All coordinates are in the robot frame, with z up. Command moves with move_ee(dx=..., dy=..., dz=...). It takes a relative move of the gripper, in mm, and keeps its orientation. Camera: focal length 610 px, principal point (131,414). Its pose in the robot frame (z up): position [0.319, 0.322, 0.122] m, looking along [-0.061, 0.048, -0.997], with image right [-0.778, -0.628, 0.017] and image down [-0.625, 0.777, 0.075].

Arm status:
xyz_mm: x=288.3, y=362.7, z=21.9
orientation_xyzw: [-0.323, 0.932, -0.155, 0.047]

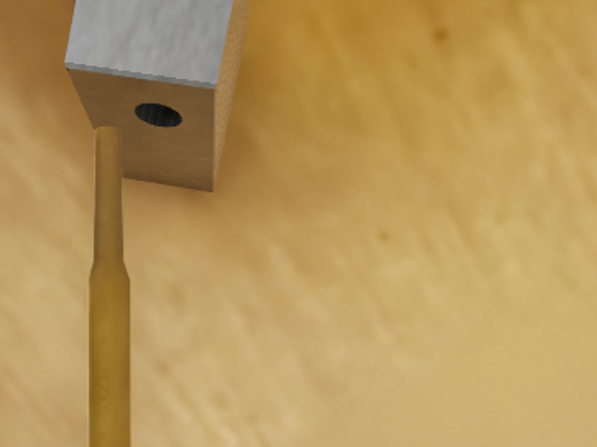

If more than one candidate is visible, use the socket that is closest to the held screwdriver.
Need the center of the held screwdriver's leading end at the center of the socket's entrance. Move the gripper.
move_ee(dx=-2.8, dy=-7.7, dz=-5.7)
